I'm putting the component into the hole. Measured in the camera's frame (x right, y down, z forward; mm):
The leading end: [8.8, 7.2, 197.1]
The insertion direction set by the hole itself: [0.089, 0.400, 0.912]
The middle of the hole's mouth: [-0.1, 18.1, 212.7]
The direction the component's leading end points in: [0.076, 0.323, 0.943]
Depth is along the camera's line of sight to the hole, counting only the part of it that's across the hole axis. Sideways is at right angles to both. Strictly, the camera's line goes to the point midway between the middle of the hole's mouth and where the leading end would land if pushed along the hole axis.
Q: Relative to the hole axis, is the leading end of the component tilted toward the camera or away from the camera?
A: Away
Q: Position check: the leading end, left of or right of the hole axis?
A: Right
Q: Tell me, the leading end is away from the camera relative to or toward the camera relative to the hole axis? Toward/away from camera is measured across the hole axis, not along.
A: Away
